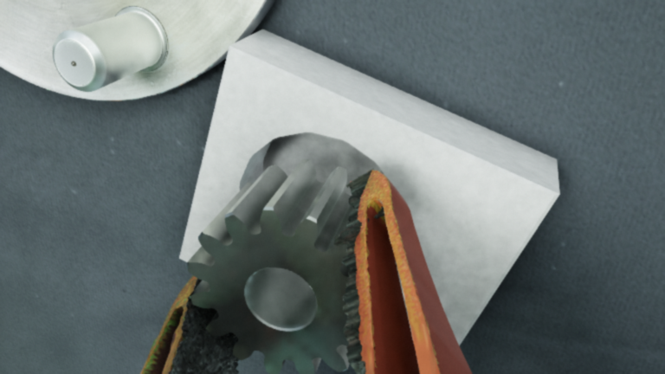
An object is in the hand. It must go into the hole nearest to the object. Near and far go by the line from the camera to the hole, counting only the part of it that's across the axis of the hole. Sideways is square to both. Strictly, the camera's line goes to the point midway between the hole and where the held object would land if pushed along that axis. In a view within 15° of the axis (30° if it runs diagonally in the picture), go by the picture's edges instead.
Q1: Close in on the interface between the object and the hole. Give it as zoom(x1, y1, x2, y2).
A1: zoom(200, 104, 470, 374)
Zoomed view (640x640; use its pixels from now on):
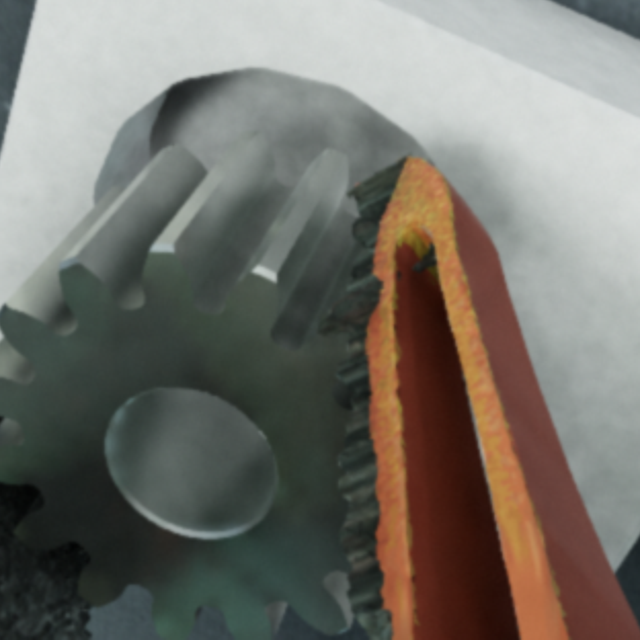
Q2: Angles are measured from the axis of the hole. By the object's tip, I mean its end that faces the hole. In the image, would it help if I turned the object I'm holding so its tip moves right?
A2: Yes
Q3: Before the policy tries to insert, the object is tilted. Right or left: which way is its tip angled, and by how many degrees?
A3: Left, 2 degrees
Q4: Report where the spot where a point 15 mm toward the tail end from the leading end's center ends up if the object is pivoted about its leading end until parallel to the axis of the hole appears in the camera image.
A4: [217, 402]
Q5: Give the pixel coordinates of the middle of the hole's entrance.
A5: [277, 257]
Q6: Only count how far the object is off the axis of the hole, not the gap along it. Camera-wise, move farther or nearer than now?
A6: Nearer
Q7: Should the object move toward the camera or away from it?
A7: toward
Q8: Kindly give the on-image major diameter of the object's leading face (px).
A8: 409
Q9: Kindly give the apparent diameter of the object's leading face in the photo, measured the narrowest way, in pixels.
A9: 339
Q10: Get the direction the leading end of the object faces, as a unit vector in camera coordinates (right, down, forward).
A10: [0.24, -0.41, 0.88]
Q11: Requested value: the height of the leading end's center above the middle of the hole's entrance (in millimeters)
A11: 7.1
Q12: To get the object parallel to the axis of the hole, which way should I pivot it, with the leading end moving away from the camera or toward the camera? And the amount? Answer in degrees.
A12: 3 degrees toward
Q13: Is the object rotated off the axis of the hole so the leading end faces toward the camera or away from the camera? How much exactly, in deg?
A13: 3 degrees away
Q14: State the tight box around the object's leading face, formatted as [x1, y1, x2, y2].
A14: [80, 131, 471, 487]
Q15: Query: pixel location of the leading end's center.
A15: [269, 320]
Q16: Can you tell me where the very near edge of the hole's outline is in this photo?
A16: [375, 106]
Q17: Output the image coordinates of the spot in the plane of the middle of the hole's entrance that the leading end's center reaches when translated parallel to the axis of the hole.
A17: [291, 286]
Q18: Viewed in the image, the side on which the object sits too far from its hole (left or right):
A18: Right
